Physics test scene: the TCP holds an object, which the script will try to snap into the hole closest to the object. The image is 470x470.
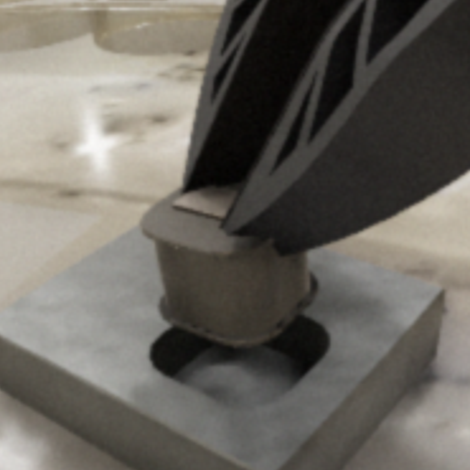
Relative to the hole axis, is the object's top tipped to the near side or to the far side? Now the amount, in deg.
Near side, 2°

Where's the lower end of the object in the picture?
[239, 297]

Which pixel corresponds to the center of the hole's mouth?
[240, 345]

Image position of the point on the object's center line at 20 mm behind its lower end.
[225, 207]

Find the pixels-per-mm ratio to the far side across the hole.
3.0

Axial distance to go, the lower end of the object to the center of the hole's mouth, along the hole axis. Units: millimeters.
10.4 mm

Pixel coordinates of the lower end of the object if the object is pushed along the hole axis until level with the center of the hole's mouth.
[241, 340]

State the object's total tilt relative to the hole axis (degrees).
4°
